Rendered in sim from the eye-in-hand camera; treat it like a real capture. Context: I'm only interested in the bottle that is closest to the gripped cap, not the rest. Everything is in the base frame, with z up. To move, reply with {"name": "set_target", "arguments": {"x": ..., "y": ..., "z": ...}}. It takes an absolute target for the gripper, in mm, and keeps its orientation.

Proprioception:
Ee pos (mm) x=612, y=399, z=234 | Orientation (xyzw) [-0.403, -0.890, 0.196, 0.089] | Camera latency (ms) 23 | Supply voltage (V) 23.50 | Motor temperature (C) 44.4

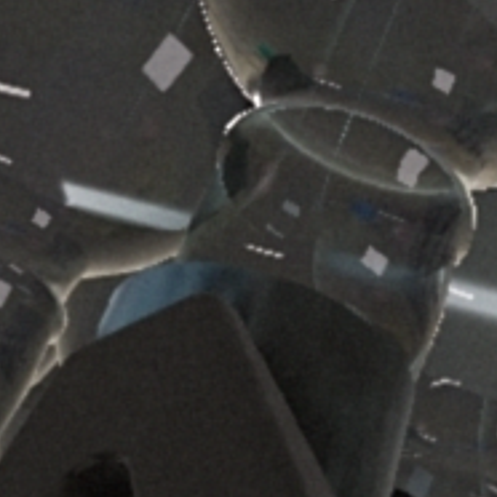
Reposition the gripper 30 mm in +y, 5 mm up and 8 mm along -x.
{"name": "set_target", "arguments": {"x": 604, "y": 429, "z": 239}}
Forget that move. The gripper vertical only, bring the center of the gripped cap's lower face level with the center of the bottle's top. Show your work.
Now at x=612, y=399, z=234
Move by x=0, y=0, z=-4
x: 612 + 0 = 612
y: 399 + 0 = 399
z: 234 - 4 = 230
Answer: {"name": "set_target", "arguments": {"x": 612, "y": 399, "z": 230}}
